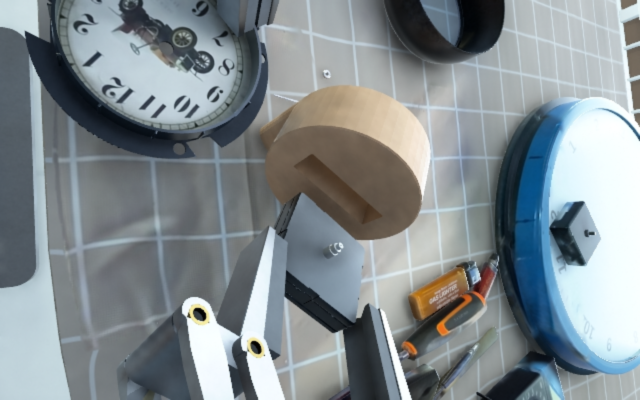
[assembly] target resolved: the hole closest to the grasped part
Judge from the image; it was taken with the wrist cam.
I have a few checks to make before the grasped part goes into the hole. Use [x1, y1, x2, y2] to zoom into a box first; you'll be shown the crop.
[210, 130, 450, 370]
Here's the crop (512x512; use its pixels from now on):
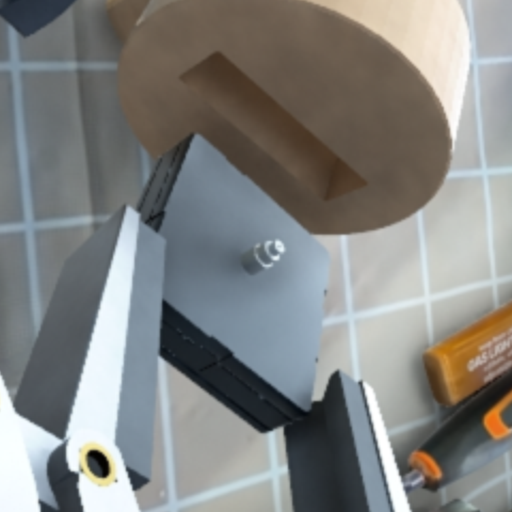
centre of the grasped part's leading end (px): (247, 204)
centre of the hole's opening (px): (275, 131)
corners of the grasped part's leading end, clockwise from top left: (159, 155), (195, 127), (332, 251), (294, 272)
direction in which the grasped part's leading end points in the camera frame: [0.19, -0.60, 0.78]
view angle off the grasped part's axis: 42°
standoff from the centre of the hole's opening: 14.4 mm
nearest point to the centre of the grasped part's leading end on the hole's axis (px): (260, 170)
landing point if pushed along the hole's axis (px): (262, 166)
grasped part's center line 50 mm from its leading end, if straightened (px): (186, 363)

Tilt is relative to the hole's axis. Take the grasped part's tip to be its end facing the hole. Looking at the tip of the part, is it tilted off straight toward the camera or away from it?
Away

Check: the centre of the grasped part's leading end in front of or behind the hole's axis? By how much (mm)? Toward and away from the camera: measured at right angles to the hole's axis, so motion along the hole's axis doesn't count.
behind, 17.0 mm

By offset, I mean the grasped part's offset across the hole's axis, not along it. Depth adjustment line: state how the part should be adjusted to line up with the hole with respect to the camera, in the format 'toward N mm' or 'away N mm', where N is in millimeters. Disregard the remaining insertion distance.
toward 17.0 mm

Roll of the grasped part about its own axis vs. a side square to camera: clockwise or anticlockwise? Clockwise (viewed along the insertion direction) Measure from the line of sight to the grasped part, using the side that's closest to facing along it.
clockwise

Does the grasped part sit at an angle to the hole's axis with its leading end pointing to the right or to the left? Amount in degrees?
left, 4°

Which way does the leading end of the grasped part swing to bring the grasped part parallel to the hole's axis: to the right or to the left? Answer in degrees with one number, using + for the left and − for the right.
-4
